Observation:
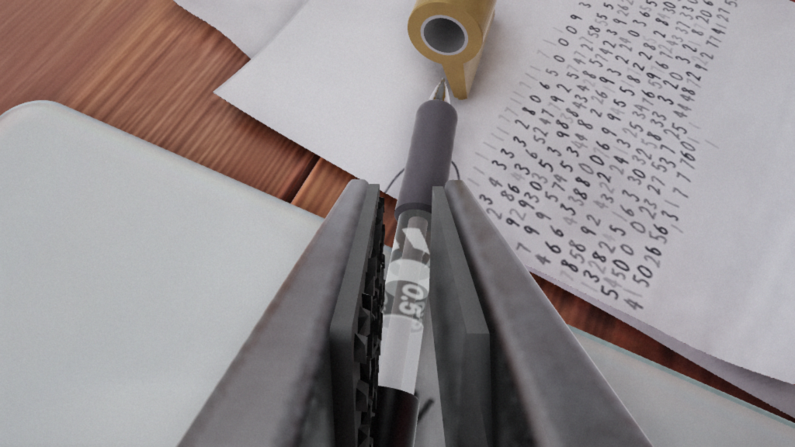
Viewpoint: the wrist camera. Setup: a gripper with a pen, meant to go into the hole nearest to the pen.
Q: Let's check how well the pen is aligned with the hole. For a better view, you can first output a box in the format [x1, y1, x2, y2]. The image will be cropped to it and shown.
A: [360, 0, 620, 260]
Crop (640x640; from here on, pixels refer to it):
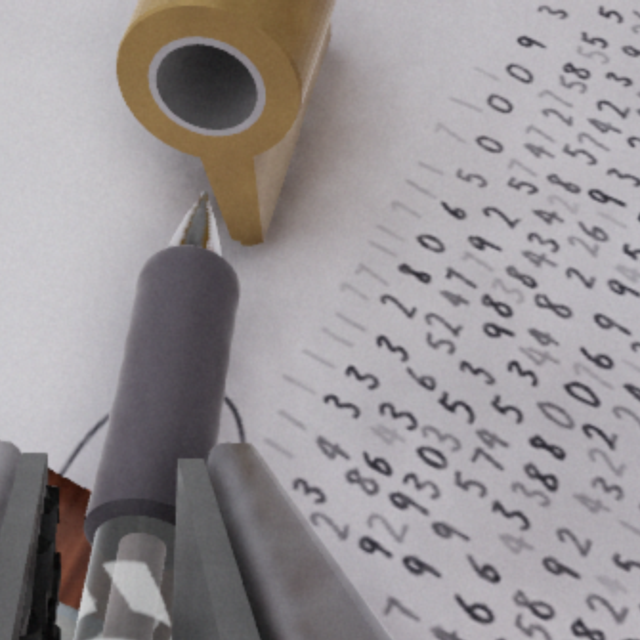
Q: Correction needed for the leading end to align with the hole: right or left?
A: Left
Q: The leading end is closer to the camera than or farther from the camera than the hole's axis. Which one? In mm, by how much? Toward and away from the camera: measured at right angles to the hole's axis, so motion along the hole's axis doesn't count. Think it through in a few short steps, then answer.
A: Leading end at (204, 192), hole at (206, 88)
Gap along the axis ≈ 9.6 mm
Pushed straight in, it lands at (225, 135)
Its miss has a component of 36.4 px farther from the camera
Scale that way ≈ 6.1 px/mm
Offset = 36.4 / 6.1 = 6.0 mm
Final answer: Farther, 6.0 mm
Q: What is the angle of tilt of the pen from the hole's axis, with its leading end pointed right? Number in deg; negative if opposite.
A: -6
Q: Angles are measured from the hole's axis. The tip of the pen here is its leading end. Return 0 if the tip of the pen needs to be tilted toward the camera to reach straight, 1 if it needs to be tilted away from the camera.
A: 0
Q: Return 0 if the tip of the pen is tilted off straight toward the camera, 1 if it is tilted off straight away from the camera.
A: 1
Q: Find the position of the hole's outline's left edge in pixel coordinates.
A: (157, 69)
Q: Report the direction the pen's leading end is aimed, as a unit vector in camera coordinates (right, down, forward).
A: [0.17, -0.82, 0.55]
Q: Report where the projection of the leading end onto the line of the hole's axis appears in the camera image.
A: (183, 147)
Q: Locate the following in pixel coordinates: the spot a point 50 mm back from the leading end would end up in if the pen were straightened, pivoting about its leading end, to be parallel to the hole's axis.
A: (76, 546)
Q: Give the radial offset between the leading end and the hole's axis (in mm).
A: 7.3 mm
